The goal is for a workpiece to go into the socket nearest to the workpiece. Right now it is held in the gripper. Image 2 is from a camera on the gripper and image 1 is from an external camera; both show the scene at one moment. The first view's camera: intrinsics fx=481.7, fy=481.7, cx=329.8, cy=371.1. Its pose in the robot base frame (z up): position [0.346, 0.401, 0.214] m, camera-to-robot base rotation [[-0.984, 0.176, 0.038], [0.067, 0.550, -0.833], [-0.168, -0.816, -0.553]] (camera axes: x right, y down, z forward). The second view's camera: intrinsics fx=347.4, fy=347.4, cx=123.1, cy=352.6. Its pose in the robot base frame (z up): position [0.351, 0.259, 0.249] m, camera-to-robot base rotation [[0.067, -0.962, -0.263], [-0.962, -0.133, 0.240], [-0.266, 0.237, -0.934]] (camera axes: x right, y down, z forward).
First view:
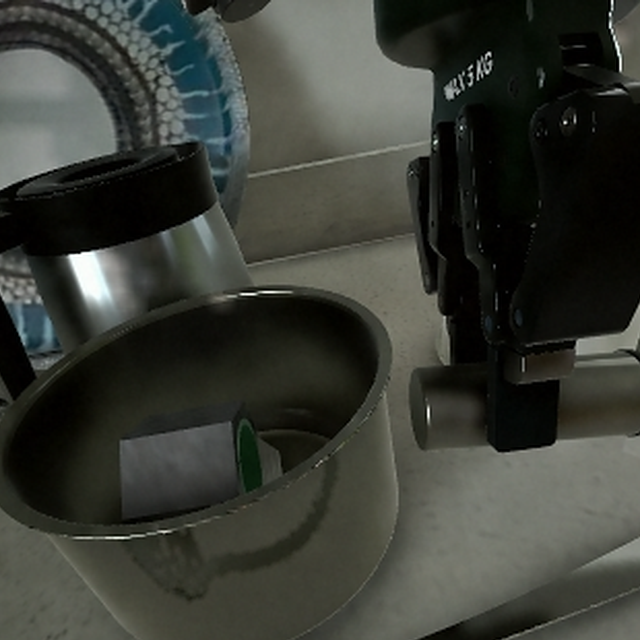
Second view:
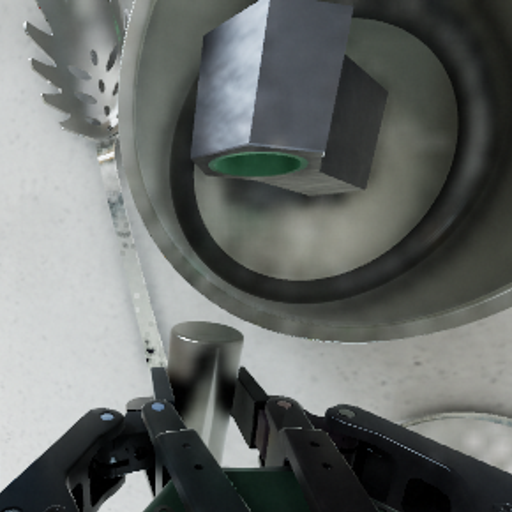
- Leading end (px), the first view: (416, 409)
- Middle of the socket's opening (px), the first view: (251, 465)
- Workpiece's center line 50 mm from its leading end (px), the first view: (549, 398)
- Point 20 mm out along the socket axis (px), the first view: (297, 457)
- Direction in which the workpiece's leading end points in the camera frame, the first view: [-1.00, 0.08, -0.02]
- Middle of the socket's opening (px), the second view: (256, 166)
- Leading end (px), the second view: (207, 330)
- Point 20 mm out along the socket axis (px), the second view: (248, 215)
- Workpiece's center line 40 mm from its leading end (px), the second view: (196, 410)
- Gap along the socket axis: 69.9 mm
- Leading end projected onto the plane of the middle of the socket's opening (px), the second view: (231, 149)
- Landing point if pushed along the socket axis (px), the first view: (233, 441)
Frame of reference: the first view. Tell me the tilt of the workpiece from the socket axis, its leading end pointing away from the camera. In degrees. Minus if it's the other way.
-4.2
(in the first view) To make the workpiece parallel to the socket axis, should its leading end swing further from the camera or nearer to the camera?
Further
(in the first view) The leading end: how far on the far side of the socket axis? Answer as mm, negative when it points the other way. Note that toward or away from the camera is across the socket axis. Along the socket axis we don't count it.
-24.0
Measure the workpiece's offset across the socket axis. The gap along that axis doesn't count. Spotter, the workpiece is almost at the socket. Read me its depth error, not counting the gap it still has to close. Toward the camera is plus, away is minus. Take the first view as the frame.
+24.0 mm
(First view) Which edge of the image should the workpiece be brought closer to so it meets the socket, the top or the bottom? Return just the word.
bottom
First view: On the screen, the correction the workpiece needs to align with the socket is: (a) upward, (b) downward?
(b) downward
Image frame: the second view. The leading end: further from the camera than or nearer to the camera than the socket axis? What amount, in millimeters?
Nearer, 24.0 mm
